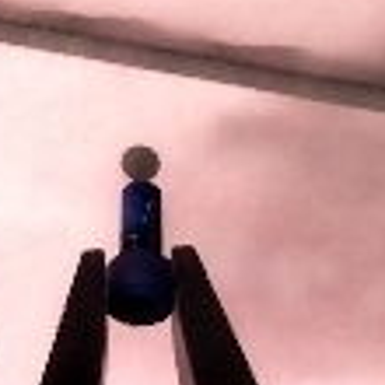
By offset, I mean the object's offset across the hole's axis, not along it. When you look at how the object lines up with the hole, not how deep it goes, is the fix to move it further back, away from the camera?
Yes
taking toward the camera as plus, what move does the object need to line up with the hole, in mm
-2.7 mm
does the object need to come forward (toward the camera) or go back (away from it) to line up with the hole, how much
back, 2.7 mm
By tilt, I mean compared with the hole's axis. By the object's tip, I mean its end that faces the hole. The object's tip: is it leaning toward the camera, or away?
toward
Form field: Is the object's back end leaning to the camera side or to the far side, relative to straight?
The back end leans 14° to the far side.
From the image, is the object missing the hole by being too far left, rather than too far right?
No
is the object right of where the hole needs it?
yes
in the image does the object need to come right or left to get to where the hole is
left
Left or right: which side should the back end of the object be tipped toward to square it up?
Left
